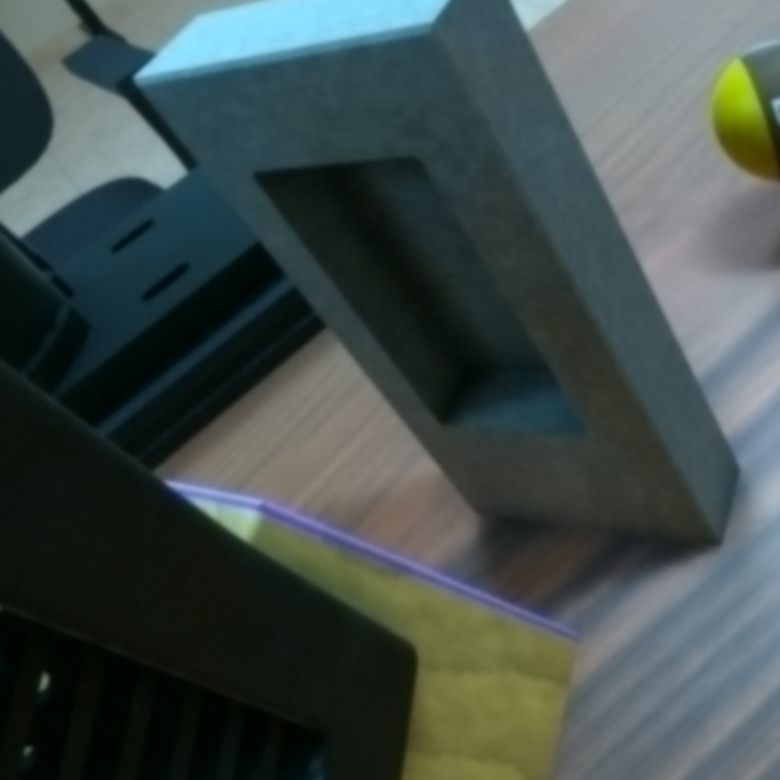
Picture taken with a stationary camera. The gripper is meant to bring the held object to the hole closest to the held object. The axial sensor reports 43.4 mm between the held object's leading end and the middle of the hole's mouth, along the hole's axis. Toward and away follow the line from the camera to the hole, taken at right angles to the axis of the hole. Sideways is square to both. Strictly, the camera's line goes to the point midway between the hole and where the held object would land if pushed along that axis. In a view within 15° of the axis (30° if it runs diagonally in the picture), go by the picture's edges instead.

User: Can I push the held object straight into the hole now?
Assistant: No. Tilt the held object's tail end 9° left and 13° toward the camera, pivoting on its leading end. Move the held object 6.6 mm left and 14.2 mm away from the camera. Then push it straight in.

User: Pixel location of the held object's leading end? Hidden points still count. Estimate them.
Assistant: (355, 557)

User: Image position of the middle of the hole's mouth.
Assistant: (431, 312)

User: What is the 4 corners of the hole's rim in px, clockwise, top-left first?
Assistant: (248, 172), (417, 155), (592, 437), (440, 425)

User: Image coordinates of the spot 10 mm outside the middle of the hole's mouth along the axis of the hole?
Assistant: (403, 362)

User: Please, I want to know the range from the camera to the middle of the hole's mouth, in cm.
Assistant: 15.9 cm

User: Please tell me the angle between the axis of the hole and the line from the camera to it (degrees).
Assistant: 59°

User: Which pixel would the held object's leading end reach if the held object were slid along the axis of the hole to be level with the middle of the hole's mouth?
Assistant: (491, 289)
